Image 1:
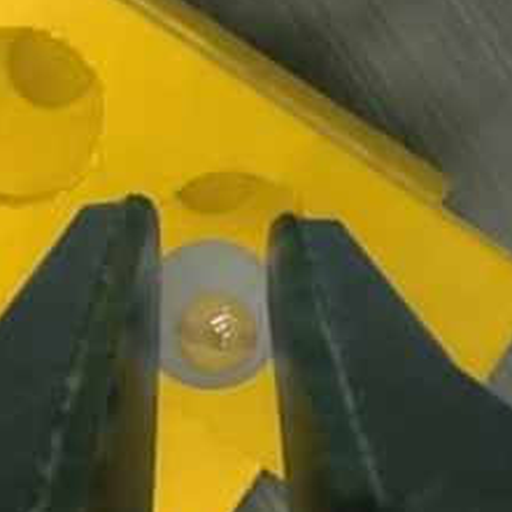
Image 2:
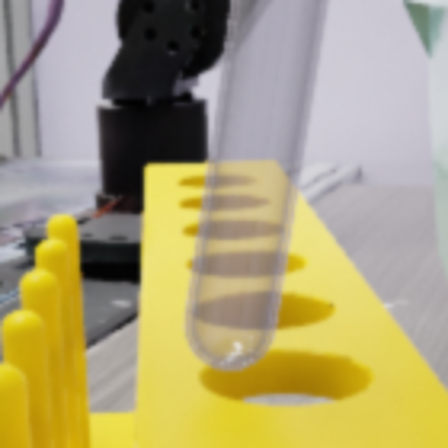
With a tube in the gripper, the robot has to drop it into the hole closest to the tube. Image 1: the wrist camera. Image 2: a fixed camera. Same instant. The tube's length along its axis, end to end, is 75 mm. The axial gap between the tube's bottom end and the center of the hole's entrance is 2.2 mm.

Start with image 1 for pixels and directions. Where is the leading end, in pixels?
[217, 334]

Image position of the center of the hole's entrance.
[232, 260]

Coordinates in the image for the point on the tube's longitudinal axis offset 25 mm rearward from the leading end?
[215, 329]

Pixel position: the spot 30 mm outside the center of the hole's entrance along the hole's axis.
[244, 315]

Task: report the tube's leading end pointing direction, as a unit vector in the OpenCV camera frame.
[0.01, 0.23, 0.97]

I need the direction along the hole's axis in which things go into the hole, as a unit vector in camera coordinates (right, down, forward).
[-0.04, -0.02, 1.00]

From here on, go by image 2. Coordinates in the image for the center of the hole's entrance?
[285, 375]

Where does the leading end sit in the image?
[222, 369]

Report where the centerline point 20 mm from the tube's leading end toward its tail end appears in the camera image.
[247, 212]

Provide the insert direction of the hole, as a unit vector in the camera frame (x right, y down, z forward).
[0.04, 0.97, 0.25]

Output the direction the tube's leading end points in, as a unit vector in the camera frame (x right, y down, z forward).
[-0.15, 0.99, 0.08]

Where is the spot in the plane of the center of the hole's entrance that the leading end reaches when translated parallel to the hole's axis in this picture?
[223, 385]

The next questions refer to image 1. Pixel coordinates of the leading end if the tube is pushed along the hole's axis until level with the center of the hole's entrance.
[216, 330]

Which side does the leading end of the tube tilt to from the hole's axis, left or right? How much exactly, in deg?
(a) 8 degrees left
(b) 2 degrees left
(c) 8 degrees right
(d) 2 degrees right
d

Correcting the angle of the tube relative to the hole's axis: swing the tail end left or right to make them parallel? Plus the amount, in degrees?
2 degrees right

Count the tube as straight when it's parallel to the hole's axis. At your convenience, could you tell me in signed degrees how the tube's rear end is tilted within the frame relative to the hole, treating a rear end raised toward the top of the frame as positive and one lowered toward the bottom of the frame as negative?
+15°

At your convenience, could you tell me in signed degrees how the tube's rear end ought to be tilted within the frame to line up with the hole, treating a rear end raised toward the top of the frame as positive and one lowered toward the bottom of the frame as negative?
-15°

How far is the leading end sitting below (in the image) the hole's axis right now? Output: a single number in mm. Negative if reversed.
8.6
